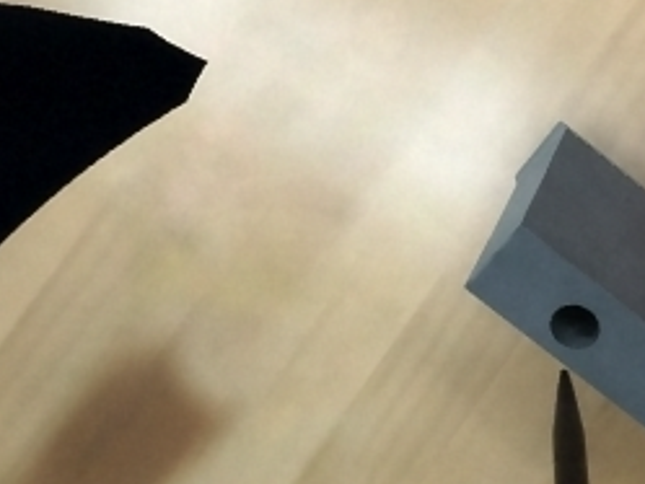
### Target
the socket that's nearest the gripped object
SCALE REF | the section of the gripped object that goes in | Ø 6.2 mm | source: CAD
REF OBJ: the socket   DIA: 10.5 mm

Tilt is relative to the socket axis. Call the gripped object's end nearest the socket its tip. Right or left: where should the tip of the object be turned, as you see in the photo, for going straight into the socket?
right
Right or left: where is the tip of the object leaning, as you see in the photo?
left
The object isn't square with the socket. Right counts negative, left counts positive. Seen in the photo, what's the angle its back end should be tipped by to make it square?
13°
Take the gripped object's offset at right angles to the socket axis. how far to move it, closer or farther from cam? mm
closer, 3 mm
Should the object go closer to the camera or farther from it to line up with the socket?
Closer
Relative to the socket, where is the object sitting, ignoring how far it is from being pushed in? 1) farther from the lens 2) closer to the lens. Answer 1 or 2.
1
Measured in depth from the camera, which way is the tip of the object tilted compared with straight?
Away from the camera
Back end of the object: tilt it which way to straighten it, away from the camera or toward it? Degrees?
Away from the camera, 4°
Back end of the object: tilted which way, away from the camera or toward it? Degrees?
Toward the camera, 4°
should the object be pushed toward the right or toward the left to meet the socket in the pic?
toward the left
